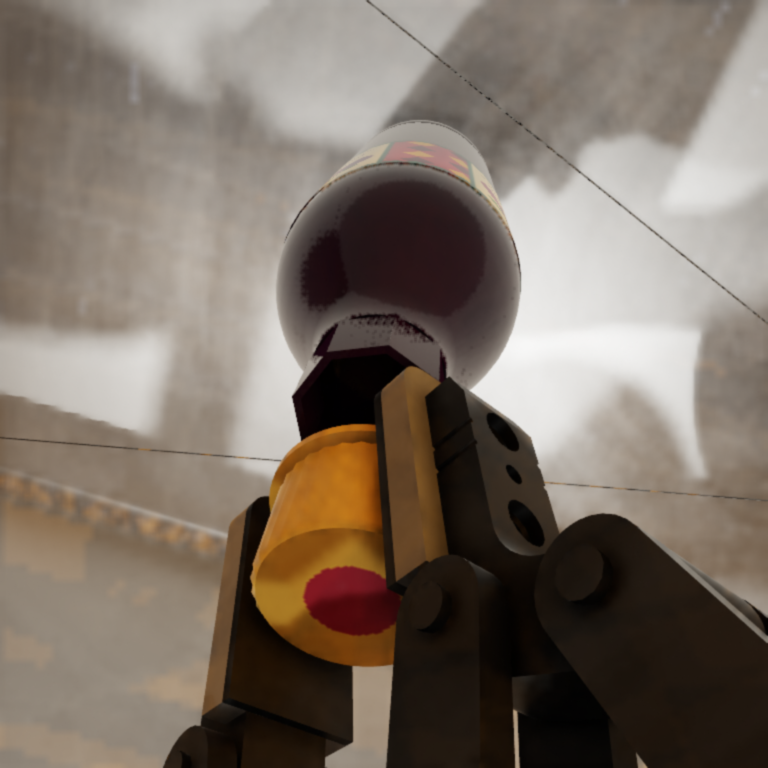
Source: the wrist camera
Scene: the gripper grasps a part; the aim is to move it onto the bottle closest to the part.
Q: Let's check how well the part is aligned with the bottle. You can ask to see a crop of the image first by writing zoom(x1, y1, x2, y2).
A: zoom(150, 240, 580, 670)
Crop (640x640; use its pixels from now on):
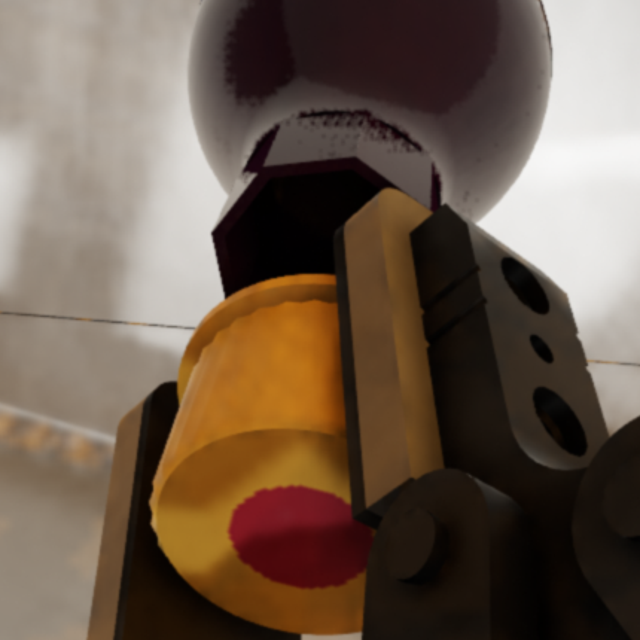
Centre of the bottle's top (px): [326, 264]
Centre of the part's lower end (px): [329, 397]
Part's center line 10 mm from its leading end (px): [316, 463]
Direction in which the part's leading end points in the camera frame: [0.11, -0.53, 0.84]
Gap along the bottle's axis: 7.4 mm
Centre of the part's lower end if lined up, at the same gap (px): [319, 295]
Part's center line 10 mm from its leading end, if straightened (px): [319, 451]
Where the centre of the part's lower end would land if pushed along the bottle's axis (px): [335, 362]
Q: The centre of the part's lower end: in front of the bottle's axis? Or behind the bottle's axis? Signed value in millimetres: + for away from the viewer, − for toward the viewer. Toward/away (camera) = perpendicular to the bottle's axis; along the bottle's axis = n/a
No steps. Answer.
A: +12.2
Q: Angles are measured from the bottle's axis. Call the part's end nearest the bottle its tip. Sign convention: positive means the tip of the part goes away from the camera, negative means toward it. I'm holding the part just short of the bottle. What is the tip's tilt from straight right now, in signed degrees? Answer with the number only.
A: -9
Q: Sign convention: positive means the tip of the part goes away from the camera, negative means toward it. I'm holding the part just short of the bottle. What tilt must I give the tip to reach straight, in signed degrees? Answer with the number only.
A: 9
